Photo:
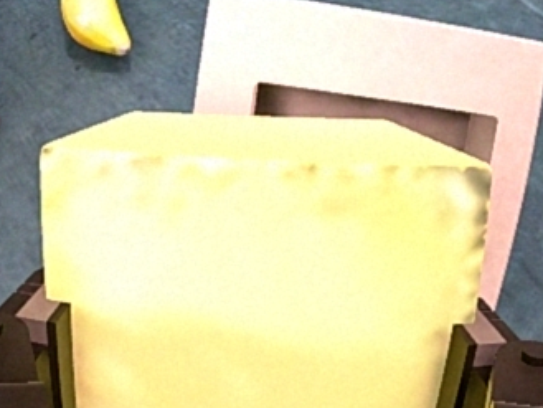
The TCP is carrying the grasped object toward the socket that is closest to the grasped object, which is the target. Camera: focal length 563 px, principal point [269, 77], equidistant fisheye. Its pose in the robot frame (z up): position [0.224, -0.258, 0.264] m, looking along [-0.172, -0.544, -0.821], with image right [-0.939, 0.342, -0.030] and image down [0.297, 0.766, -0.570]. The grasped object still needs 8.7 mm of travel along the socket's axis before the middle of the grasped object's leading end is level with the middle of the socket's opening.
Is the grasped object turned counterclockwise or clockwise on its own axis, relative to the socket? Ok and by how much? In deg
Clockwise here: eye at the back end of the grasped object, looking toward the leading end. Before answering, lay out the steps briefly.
Across its leading end, its midline runs from [129, 234] to [379, 243]
Matched to the socket, that would run from [130, 221] to [378, 255]
So it's rolled about 6° counterclockwise
=> counterclockwise, 6°

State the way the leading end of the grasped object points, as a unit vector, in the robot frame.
[-0.15, -0.57, -0.81]

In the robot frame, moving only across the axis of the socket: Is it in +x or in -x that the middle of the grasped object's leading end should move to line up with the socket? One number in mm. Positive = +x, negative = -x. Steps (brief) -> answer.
Move right ≈ 30.2 mm, along [-0.96, 0.26, 0.07]
Move away from the camera ≈ 0.9 mm, along [0.16, 0.78, -0.60]
x: 30.2 × -0.96 + 0.9 × 0.16 = -28.8 mm
=> -28.8

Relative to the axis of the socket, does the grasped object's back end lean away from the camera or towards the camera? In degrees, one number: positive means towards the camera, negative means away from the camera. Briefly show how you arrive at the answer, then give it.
If it were straight, the grasped object would be seen about 20° from end-on
It's seen about 18° from end-on
Its back end leans 20 - 18 = 2° towards the camera, so its leading end points away from the camera
=> +2

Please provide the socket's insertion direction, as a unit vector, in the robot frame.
[-0.21, -0.57, -0.79]

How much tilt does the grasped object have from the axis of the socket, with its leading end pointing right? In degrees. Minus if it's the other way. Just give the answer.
-3

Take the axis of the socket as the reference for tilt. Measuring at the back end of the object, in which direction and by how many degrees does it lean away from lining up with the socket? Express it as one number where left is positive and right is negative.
-3°

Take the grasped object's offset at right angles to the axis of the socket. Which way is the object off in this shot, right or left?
It's off to the left.

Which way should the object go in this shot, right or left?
It should go right.
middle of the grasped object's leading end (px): [254, 241]
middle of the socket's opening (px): [360, 221]
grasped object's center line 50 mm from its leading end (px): [255, 320]
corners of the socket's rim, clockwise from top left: [255, 79], [499, 116], [448, 338], [221, 314]
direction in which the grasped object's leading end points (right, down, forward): [-0.03, -0.03, 1.00]
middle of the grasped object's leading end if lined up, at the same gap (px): [363, 230]
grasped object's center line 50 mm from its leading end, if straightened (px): [241, 325]
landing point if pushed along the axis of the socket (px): [256, 231]
